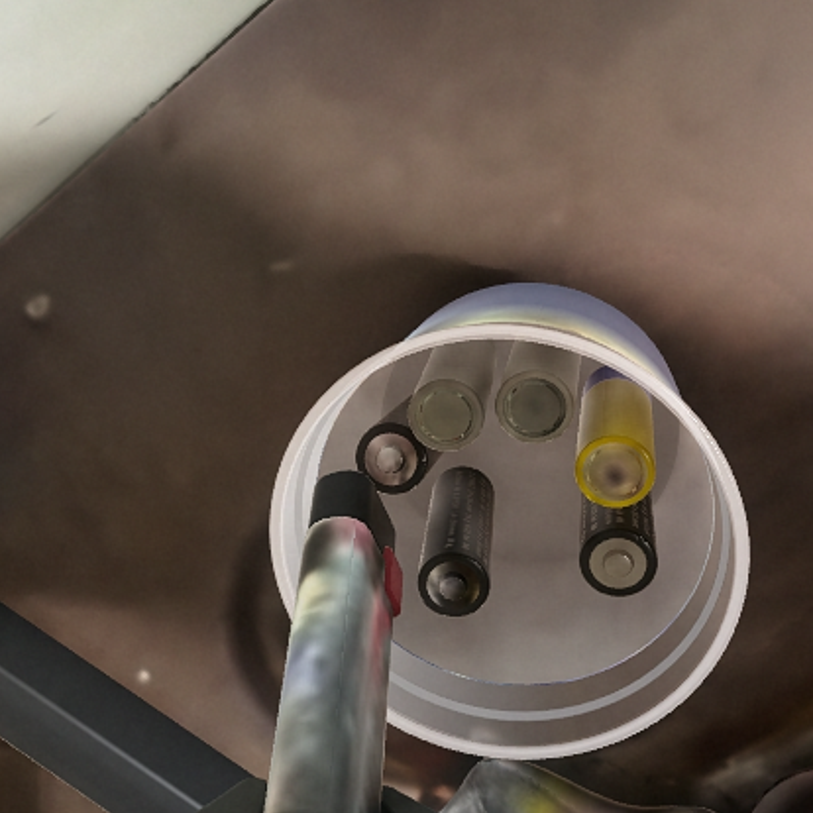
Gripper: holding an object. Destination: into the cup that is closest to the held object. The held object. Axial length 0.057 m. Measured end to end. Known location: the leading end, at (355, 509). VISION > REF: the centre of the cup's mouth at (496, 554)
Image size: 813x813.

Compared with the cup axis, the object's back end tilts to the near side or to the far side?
far side

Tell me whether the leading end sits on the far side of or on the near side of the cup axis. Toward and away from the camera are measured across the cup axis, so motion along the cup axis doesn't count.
near side

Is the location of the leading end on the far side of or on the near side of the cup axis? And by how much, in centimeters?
near side, 1.52 cm

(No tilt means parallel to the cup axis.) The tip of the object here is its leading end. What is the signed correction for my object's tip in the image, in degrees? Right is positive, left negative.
12°

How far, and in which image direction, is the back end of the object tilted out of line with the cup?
12° to the right
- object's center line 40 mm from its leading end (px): (331, 735)
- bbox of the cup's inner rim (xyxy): [282, 339, 734, 748]
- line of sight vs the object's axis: 43 degrees
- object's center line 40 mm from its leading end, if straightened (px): (287, 638)
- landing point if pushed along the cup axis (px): (396, 432)
